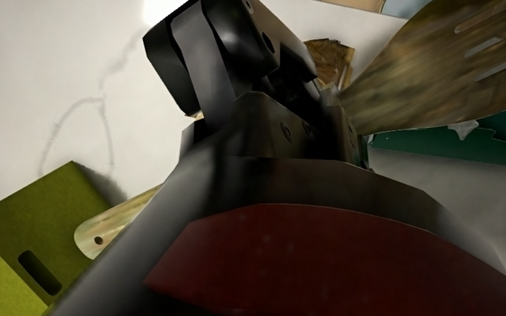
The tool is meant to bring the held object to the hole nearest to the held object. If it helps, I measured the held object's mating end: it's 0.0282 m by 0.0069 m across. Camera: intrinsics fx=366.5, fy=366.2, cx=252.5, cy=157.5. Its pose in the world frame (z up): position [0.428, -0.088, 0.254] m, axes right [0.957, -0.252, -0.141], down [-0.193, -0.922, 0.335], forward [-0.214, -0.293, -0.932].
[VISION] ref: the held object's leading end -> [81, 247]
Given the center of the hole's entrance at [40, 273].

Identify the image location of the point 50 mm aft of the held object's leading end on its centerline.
[139, 218]
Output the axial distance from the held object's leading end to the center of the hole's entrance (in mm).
15.6 mm
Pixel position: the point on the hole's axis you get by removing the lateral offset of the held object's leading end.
[56, 262]
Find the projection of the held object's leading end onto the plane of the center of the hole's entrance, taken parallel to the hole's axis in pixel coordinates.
[66, 257]
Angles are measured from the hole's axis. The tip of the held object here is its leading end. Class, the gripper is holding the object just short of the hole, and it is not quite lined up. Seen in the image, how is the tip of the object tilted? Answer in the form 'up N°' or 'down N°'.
up 5°
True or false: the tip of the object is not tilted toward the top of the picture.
False
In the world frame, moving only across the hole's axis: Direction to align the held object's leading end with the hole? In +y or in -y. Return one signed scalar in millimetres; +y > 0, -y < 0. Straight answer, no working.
+3.7
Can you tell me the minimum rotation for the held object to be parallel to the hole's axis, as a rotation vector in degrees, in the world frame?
[0, 1, 5]
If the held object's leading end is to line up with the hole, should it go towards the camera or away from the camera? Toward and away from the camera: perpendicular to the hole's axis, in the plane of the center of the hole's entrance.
Towards
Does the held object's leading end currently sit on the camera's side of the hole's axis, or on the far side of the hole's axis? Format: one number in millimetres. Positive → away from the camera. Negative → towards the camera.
+21.6
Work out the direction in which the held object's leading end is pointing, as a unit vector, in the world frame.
[-0.96, -0.27, -0.02]
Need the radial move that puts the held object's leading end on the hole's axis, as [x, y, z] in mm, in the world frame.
[-1.4, 3.7, 21.2]
